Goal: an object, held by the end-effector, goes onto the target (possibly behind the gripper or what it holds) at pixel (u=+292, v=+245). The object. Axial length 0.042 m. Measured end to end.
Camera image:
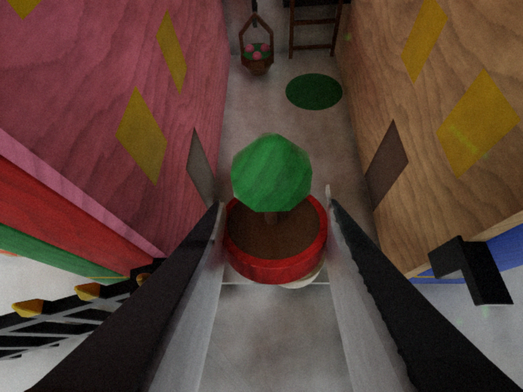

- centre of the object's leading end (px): [273, 237]
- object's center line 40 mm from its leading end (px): [270, 145]
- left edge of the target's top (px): [259, 244]
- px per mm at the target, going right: 2.3
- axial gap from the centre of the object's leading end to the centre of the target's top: 19 mm
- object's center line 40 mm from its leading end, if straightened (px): [269, 176]
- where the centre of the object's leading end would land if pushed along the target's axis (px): [274, 252]
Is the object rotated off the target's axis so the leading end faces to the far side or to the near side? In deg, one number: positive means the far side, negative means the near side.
-16
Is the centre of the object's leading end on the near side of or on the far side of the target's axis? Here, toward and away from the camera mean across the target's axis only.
near side
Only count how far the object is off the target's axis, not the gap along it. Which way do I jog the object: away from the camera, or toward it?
away
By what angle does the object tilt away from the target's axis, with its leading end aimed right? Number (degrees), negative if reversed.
1
